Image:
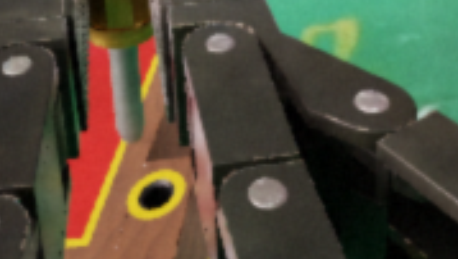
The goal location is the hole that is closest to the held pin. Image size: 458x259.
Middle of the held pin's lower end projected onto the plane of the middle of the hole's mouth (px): [152, 183]
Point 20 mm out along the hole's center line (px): [122, 118]

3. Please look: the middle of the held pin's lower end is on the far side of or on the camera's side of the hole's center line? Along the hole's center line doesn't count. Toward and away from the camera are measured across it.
Far side

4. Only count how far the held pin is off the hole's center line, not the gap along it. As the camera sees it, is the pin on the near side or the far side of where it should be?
the far side
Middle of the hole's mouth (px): [156, 193]

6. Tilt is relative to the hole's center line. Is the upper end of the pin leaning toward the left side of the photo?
No

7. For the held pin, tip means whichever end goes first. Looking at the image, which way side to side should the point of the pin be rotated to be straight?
Right
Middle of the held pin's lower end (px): [131, 138]

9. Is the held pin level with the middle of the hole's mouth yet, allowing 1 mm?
No
